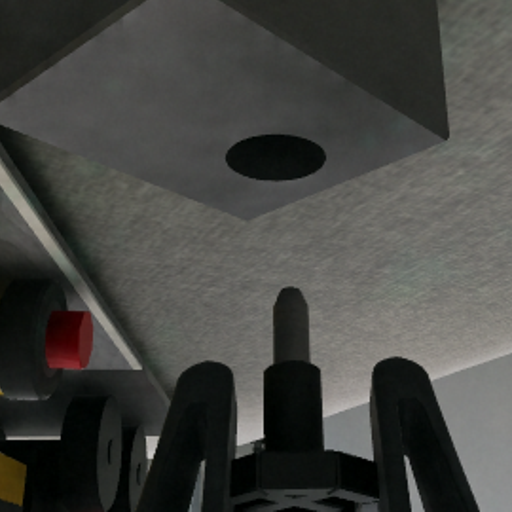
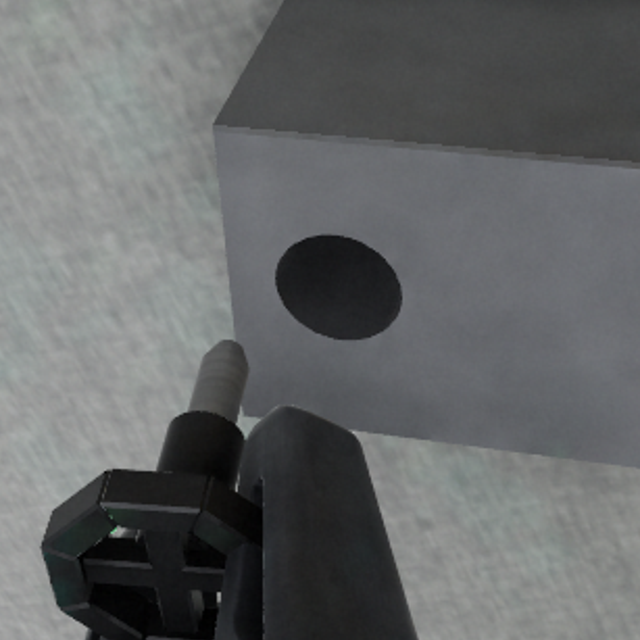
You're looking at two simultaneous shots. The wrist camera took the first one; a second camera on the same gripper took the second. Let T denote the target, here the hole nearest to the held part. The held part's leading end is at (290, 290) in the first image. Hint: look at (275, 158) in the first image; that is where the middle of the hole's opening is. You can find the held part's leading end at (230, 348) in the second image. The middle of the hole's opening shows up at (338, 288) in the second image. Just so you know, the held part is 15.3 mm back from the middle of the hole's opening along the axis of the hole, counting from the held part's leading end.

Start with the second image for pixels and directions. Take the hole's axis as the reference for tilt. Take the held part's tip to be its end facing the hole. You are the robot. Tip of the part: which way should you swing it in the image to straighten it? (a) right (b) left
a
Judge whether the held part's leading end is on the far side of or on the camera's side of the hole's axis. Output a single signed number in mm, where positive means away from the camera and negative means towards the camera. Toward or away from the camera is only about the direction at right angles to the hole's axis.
-0.9
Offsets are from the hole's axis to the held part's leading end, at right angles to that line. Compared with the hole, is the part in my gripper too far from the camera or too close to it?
It's too close to the camera.
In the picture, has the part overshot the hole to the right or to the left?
It has overshot to the left.
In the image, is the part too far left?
Yes
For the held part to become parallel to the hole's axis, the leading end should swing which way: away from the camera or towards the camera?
away
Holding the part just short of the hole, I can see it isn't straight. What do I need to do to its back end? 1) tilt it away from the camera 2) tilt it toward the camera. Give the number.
2
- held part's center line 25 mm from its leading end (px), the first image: (294, 486)
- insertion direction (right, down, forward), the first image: [-0.02, -0.93, 0.38]
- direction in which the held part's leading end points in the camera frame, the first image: [-0.03, -0.86, 0.51]
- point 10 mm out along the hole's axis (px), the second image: (312, 351)
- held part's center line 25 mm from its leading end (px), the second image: (173, 561)
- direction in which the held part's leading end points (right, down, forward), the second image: [0.17, -0.68, 0.71]
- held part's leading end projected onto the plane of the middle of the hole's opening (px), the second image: (275, 252)
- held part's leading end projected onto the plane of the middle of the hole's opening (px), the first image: (288, 182)
